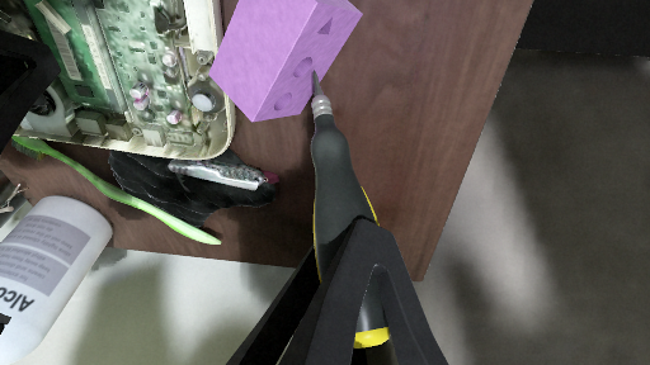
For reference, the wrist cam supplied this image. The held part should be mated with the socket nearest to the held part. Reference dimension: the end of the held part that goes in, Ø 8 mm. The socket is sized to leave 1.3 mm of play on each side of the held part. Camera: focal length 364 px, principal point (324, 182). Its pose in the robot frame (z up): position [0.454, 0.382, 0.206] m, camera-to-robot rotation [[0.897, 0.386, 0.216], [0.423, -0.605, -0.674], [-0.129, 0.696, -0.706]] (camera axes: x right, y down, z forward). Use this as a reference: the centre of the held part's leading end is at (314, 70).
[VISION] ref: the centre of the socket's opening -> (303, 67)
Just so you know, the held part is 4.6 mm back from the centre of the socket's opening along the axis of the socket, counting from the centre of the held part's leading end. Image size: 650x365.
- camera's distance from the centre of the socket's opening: 16.4 cm
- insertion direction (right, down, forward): [-0.66, -0.71, 0.23]
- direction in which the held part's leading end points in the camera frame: [-0.17, -0.90, 0.39]
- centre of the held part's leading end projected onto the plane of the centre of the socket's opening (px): (307, 63)
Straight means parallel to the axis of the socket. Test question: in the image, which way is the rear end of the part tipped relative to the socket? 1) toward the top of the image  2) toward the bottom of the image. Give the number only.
2
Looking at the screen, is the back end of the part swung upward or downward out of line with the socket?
downward
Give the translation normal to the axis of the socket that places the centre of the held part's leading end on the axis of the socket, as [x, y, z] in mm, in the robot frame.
[-0.9, -1.9, 1.3]
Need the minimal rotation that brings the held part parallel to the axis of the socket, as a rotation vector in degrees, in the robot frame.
[-7, 30, 11]
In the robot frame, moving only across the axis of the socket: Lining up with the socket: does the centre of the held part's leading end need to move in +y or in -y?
-y
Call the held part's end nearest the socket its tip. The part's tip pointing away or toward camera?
away
